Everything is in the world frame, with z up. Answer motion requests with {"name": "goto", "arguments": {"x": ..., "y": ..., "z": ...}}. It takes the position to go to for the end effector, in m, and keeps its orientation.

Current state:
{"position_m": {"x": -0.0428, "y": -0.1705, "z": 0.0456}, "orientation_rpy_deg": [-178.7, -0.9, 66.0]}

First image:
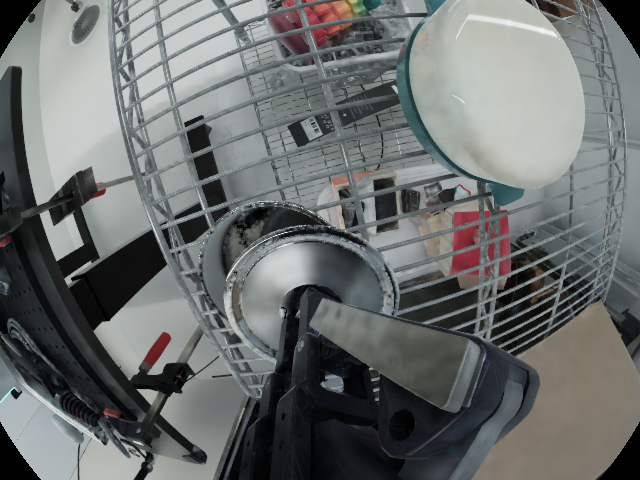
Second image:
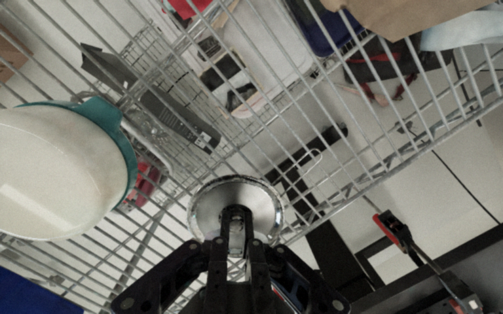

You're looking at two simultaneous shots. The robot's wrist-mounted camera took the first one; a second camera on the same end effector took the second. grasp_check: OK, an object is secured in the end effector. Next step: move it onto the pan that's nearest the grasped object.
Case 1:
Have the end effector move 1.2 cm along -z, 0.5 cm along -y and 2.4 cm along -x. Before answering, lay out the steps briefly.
Now at {"x": -0.0428, "y": -0.1705, "z": 0.0456}
Move by {"x": -0.0240, "y": -0.0050, "z": -0.0120}
x: -0.0428 - 0.0240 = -0.0668
y: -0.1705 - 0.0050 = -0.1755
z: 0.0456 - 0.0120 = 0.0336
Answer: {"name": "goto", "arguments": {"x": -0.0668, "y": -0.1755, "z": 0.0336}}
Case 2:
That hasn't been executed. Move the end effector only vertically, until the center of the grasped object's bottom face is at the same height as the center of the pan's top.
{"name": "goto", "arguments": {"x": -0.0428, "y": -0.1705, "z": 0.0305}}
